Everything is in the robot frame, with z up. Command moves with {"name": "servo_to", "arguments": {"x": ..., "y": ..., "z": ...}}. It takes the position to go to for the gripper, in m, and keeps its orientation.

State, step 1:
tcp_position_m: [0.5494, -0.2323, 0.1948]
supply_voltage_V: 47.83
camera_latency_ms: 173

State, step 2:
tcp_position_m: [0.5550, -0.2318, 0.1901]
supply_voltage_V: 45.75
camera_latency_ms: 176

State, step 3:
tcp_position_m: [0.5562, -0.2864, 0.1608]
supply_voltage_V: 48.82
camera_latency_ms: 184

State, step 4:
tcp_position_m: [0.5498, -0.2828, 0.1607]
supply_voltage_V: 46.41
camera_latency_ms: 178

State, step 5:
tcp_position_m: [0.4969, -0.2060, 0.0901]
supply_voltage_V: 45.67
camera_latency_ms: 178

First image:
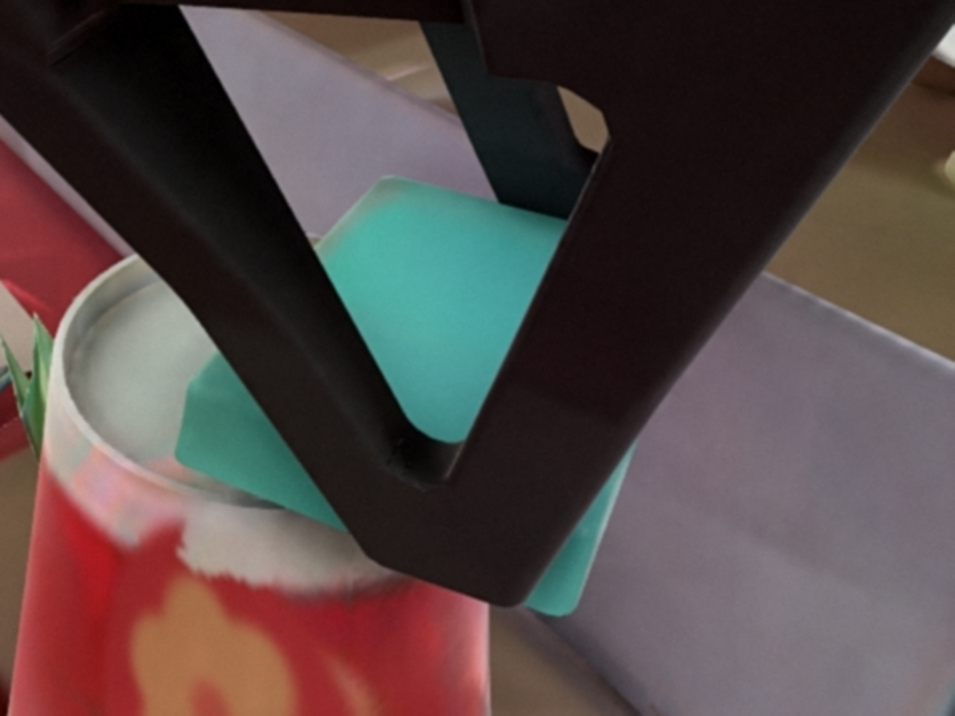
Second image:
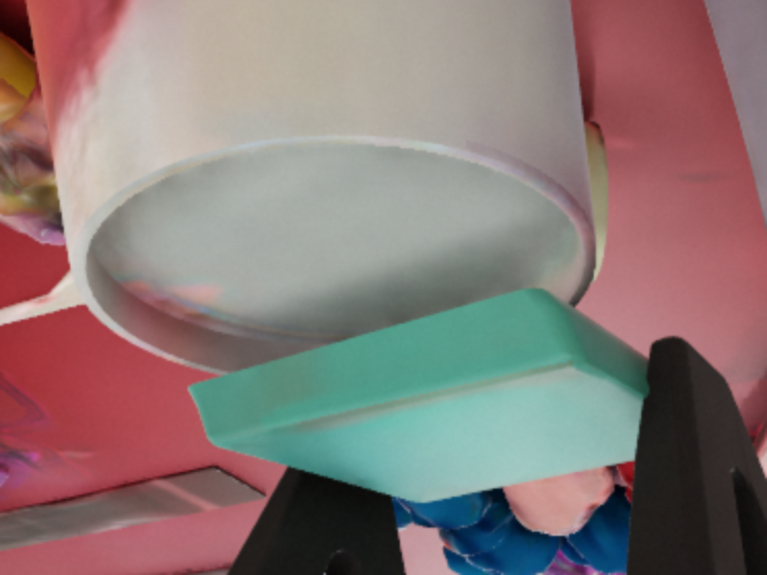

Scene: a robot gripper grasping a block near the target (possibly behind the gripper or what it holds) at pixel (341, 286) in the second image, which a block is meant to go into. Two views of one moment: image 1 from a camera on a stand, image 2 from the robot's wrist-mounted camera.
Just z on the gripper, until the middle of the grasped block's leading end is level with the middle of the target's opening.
{"name": "servo_to", "arguments": {"x": 0.4969, "y": -0.2060, "z": 0.0864}}
